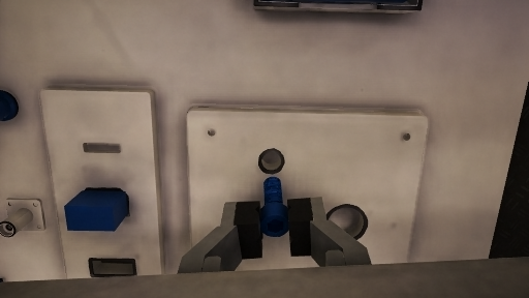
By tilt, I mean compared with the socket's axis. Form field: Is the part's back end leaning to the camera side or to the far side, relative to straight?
The back end leans 17° to the far side.
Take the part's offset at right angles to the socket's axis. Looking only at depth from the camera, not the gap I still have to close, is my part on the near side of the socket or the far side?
It's on the far side.
